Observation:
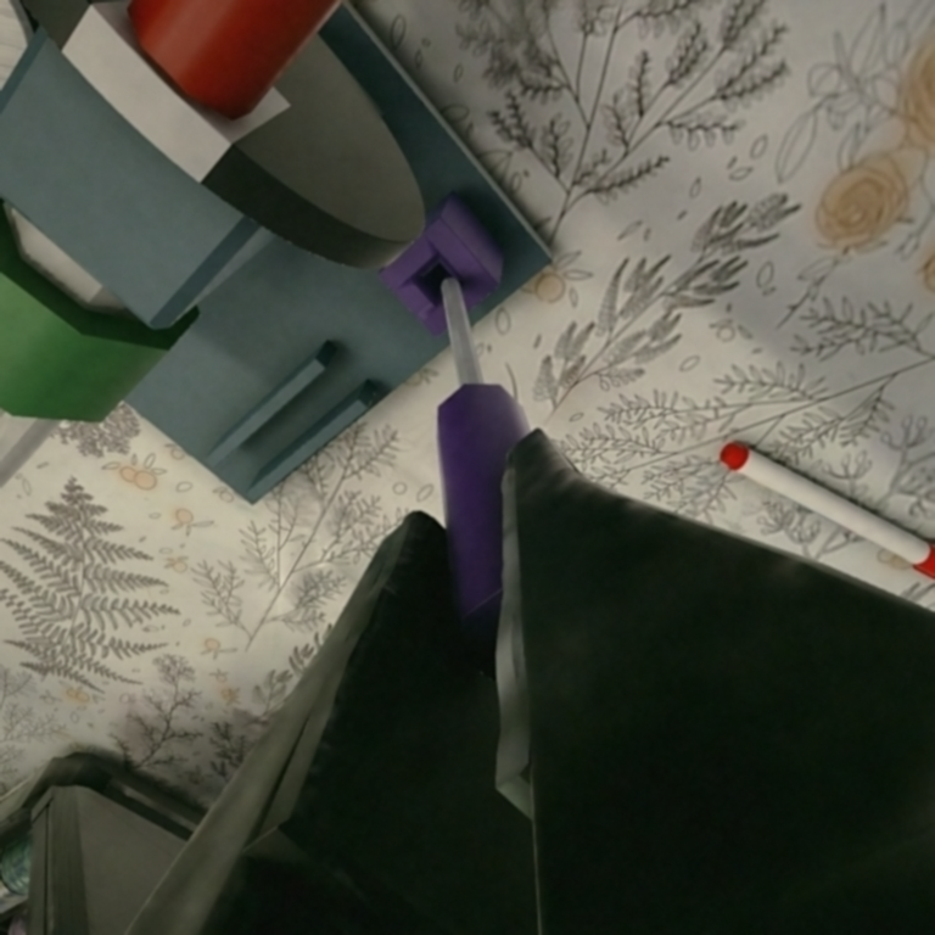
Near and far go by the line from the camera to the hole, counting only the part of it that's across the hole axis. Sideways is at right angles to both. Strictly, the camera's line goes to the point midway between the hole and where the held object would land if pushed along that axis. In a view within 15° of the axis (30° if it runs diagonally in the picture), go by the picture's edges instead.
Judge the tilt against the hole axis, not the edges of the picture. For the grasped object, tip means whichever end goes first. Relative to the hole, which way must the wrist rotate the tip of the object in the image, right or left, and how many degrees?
Right, 9 degrees
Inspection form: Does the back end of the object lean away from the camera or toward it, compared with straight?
The back end leans 5° toward the camera.
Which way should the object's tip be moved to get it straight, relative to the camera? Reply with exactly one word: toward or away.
toward
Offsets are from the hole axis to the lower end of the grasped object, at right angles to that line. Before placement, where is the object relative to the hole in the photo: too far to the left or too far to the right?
It's too far to the right.
